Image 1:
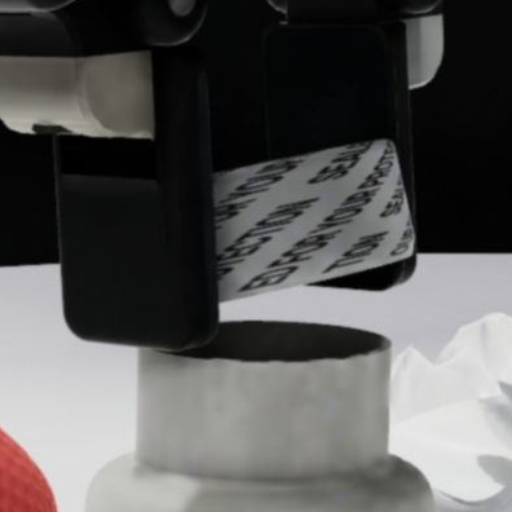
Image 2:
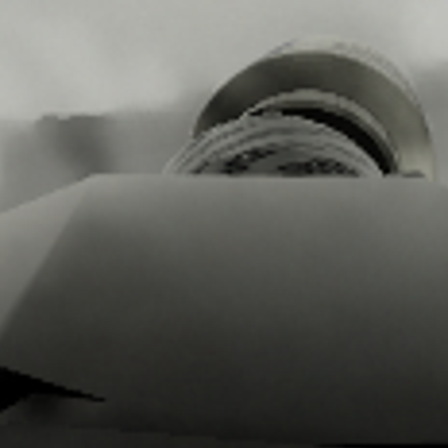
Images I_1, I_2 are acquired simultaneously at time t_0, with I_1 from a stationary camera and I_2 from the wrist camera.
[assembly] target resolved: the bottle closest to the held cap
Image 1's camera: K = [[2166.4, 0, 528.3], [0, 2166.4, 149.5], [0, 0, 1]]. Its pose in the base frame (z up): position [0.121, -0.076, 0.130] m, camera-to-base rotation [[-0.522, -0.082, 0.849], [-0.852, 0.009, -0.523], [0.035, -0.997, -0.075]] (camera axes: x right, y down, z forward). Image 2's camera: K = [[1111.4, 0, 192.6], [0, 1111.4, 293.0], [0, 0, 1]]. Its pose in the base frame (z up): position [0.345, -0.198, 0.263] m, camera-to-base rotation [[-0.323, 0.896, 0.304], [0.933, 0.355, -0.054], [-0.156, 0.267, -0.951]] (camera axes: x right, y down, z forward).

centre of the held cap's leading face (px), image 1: (274, 285)
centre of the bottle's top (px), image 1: (265, 340)
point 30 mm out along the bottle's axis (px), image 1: (271, 115)
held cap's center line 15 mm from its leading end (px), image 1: (250, 177)
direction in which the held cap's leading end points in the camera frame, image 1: [0.21, 0.98, 0.00]
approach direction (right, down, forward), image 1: [-0.03, 1.00, 0.07]
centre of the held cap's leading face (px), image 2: (270, 227)
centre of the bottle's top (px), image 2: (300, 201)
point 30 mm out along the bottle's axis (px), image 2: (286, 242)
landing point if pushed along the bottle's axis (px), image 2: (273, 219)
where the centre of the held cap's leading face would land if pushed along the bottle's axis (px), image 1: (273, 334)
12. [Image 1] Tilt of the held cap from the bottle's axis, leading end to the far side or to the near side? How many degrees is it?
near side, 6°
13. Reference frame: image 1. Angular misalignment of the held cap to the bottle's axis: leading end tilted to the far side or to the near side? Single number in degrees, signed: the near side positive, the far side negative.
6
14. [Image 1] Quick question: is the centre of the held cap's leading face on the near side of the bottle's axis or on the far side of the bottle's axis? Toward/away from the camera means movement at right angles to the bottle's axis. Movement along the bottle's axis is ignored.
far side
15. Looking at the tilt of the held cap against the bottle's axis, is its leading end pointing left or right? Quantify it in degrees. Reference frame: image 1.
right, 14°
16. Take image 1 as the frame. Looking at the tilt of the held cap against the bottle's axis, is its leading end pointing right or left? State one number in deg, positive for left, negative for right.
-14
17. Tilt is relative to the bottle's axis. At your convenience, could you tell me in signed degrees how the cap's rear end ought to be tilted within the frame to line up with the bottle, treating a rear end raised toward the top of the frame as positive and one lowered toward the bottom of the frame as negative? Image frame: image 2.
+14°
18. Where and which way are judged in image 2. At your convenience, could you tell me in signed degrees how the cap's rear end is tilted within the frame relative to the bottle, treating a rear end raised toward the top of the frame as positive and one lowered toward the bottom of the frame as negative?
-14°
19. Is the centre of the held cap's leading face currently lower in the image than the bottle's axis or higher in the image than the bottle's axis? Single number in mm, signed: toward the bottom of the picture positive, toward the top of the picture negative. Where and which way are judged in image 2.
3.1
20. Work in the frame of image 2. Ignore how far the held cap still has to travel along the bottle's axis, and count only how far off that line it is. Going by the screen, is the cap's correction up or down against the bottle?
The correction is up on the screen.
